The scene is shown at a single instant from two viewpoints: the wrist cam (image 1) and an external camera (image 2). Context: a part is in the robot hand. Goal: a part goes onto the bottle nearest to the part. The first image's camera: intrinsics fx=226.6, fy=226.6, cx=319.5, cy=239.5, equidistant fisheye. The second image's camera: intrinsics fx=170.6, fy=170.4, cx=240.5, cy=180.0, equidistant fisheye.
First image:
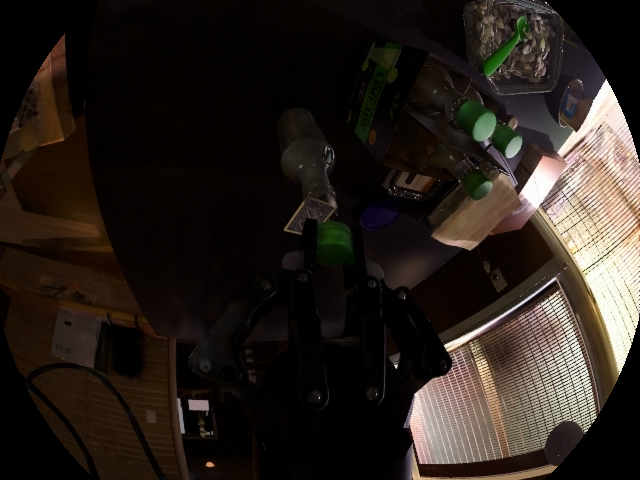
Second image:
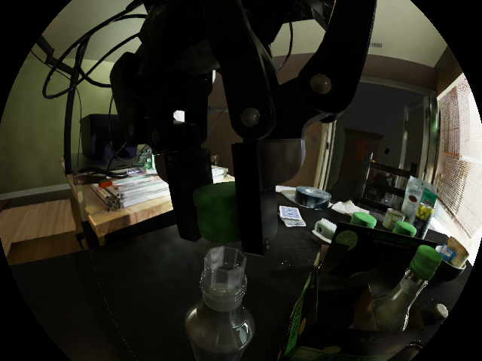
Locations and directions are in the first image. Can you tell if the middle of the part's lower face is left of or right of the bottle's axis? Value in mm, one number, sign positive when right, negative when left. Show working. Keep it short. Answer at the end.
Leading end at [330, 233], bottle at [324, 214]
Gap along the axis ≈ 17.4 mm
Pushed straight on, it lands at [325, 214]
Its miss has a component of 0.2 px right
Scale that way ≈ 1.42 px/mm
Offset = 0.2 / 1.42 = 0.1 mm
=> 0.1
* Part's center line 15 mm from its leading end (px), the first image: [331, 252]
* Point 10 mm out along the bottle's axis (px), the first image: [328, 224]
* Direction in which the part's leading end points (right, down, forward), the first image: [0.00, -0.80, 0.60]
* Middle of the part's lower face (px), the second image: [229, 227]
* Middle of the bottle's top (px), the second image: [225, 258]
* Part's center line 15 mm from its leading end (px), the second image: [225, 193]
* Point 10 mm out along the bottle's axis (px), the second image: [227, 241]
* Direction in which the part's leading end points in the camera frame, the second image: [0.08, 0.98, 0.20]
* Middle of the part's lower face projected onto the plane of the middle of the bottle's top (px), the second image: [226, 258]
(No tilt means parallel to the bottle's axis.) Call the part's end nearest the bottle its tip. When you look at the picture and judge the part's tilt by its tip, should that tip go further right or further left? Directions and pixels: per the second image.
The tip should go further left.
